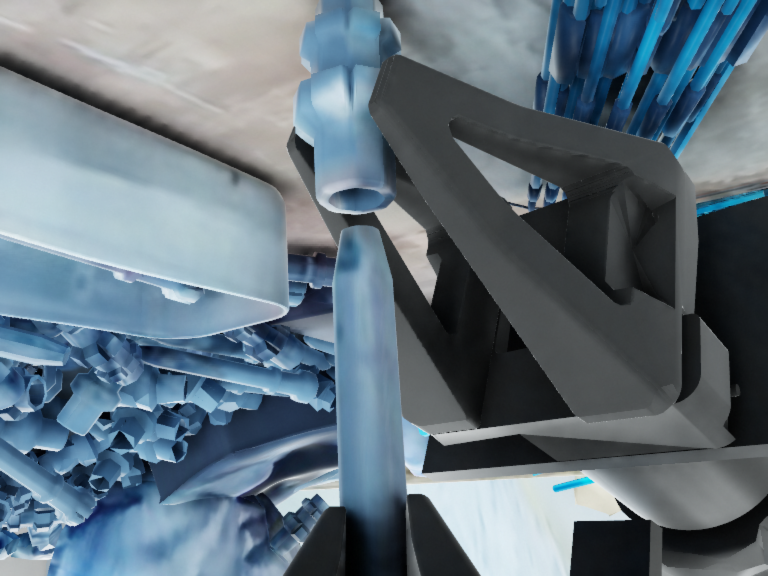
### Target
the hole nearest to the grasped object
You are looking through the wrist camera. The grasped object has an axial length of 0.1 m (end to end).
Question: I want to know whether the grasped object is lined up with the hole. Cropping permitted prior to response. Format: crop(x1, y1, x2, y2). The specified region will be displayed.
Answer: crop(130, 30, 570, 470)
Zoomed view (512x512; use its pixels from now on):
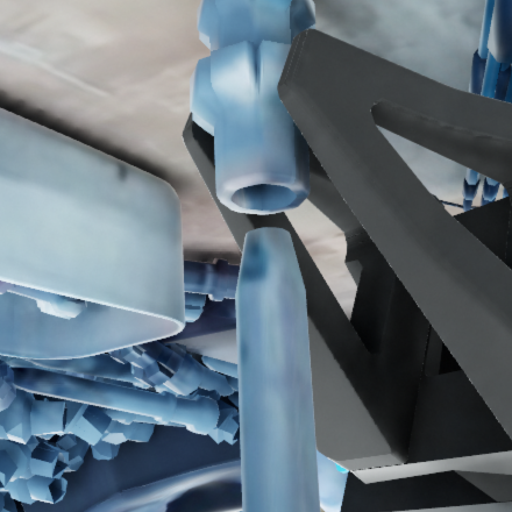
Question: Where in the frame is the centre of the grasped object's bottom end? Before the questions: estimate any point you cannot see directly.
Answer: [267, 235]
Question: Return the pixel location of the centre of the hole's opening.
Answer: [263, 197]
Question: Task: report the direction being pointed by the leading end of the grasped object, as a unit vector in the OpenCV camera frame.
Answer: [-0.06, -0.96, 0.28]
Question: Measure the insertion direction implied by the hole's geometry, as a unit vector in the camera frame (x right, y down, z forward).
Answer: [-0.06, -0.96, 0.28]
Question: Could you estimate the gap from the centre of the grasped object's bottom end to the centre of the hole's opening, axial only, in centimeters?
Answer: 0.93
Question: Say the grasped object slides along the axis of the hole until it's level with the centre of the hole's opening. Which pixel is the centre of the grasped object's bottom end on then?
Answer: [264, 178]
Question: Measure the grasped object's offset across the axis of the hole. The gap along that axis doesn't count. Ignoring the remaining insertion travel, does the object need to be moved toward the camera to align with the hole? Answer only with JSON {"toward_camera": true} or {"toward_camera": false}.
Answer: {"toward_camera": false}
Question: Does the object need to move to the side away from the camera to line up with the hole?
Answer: Yes
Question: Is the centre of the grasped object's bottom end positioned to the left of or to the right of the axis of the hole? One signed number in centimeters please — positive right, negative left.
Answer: 0.03
